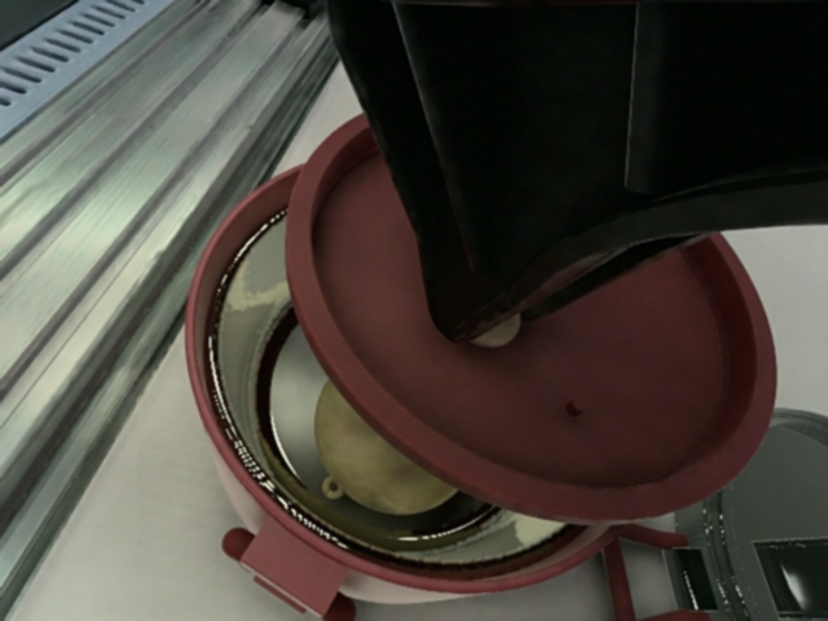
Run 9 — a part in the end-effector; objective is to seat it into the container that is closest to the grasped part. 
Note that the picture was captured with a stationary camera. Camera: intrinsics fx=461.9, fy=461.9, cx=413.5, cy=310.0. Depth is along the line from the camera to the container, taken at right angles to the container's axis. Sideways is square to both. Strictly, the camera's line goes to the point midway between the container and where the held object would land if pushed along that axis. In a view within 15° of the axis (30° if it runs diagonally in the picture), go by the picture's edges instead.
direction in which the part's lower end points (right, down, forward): [-0.23, 0.54, 0.81]
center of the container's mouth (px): (450, 311)
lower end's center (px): (523, 279)
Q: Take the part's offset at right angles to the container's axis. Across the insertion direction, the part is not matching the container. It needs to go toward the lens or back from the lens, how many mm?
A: Toward the lens, 23.9 mm.
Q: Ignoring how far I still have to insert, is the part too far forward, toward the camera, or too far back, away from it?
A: It's too far back.
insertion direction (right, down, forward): [-0.25, 0.53, 0.81]
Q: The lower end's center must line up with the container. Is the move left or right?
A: left
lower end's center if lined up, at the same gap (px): (454, 304)
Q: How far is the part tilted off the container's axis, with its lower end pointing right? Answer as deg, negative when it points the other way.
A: 1
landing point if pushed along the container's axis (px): (518, 286)
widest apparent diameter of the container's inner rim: 490 px
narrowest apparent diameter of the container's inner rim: 402 px
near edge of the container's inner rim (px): (297, 522)
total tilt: 1 degree
